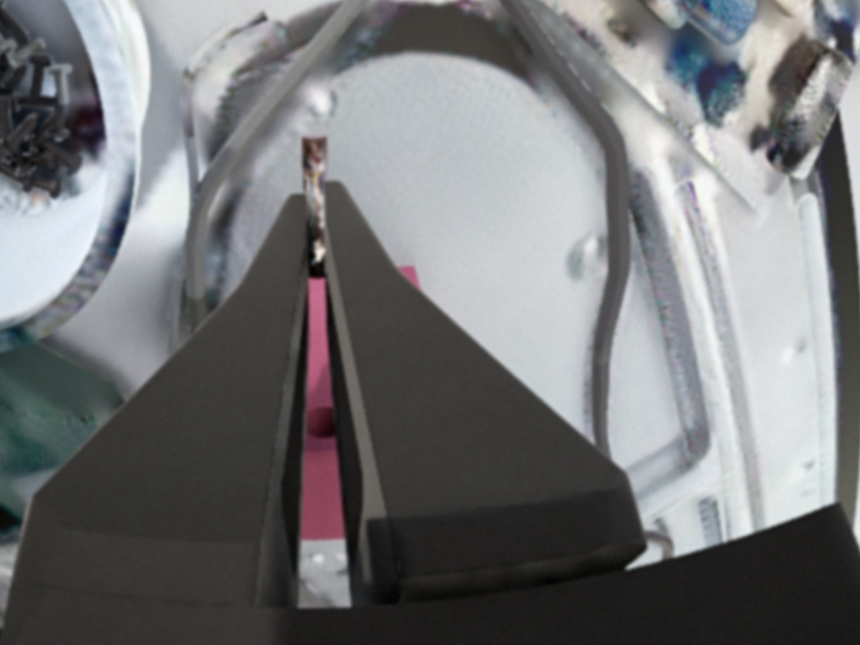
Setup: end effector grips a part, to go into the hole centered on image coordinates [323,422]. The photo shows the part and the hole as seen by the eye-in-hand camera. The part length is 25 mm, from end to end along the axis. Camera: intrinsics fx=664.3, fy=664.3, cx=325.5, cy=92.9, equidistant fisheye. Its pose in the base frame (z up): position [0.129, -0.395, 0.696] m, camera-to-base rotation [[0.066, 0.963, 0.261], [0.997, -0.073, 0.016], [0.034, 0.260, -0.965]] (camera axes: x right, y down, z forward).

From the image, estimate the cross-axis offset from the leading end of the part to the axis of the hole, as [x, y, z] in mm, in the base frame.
[0.0, 0.0, 8.0]
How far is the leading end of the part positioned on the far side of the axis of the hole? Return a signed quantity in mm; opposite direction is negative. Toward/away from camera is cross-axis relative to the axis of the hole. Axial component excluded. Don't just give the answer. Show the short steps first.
Leading end at (316, 274), hole at (323, 422)
Gap along the axis ≈ 28.6 mm
Pushed straight in, it lands at (322, 395)
Its miss has a component of 27.0 px further from the camera
Scale that way ≈ 3.37 px/mm
Offset = 27.0 / 3.37 = 8.0 mm
So: 8.0
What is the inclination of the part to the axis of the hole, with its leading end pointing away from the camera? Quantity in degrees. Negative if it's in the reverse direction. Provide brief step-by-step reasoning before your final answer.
If it were straight, the part would be seen about 59° from end-on
It's seen about 65° from end-on
Its tail end leans 65 - 59 = 6° further from the camera, so its leading end points nearer to the camera
So: -6
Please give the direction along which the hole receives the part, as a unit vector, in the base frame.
[1.00, -0.03, 0.00]
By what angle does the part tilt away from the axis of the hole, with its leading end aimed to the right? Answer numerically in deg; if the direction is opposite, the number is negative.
0
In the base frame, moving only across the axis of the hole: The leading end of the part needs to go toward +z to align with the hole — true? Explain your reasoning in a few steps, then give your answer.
Move to the right ≈ 0.0 mm, along [0.03, 1.00, 0.00]
Move further from the camera ≈ -8.0 mm, along [0.00, 0.00, -1.00]
z: 0.0 × 0.0 + -8.0 × -1.0 = 8.0 mm
So: yes
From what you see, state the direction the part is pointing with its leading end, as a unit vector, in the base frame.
[0.99, -0.03, 0.11]
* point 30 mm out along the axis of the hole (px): (317, 291)
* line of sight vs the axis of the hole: 47 degrees
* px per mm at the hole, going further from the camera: 3.5
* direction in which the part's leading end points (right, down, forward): [0.03, 0.99, 0.16]
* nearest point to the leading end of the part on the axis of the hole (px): (318, 298)
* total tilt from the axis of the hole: 6 degrees
